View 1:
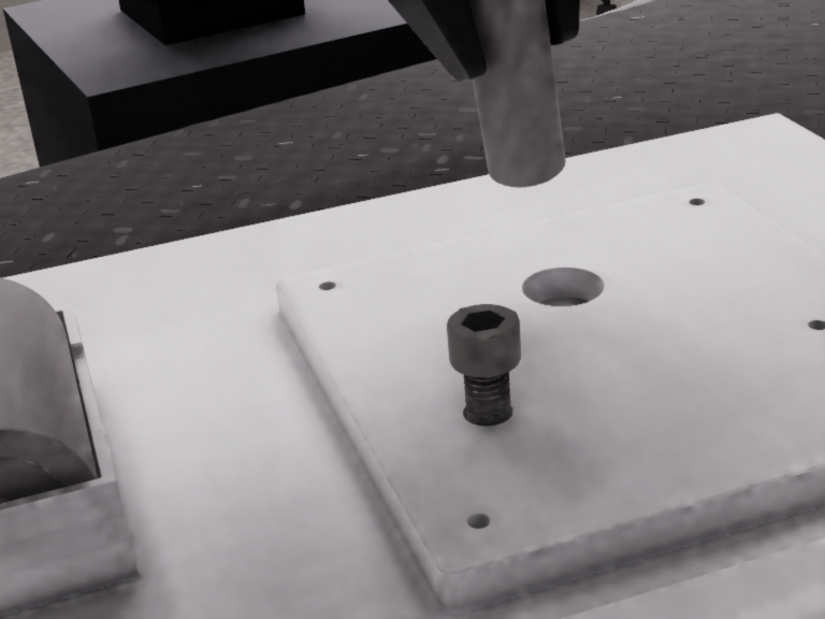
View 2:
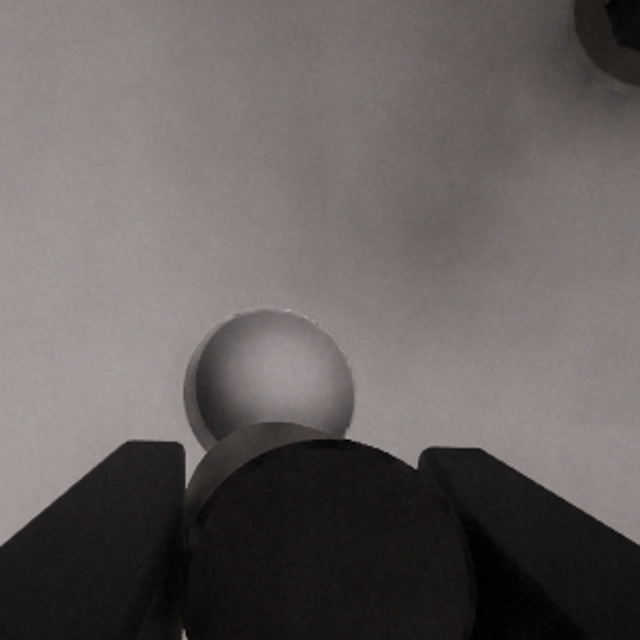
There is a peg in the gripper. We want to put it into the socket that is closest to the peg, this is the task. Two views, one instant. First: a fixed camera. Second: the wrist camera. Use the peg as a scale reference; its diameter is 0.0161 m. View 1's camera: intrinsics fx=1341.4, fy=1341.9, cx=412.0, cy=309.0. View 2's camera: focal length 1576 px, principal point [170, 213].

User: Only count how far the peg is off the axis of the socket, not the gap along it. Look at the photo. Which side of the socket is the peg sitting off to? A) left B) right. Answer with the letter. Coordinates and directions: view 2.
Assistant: B
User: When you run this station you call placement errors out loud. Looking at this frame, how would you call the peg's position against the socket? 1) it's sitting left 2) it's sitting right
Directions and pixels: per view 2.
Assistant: 2
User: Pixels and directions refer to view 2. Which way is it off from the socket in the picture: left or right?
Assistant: Right
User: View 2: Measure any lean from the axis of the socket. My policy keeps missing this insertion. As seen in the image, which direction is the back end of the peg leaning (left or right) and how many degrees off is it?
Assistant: Right, 9 degrees
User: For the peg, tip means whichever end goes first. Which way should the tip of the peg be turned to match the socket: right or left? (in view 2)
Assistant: Right
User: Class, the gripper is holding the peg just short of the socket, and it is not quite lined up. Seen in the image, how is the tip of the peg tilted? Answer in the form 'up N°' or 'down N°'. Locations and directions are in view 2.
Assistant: down 6°
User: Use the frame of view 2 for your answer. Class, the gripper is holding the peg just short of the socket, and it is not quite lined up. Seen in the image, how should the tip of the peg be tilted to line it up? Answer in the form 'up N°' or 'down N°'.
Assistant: up 6°
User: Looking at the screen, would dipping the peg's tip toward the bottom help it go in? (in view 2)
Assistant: No
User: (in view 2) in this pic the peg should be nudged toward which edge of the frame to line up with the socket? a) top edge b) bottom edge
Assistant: a
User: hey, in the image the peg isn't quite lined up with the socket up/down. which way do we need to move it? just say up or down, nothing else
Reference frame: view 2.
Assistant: up
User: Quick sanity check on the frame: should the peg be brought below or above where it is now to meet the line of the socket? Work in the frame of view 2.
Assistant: Above
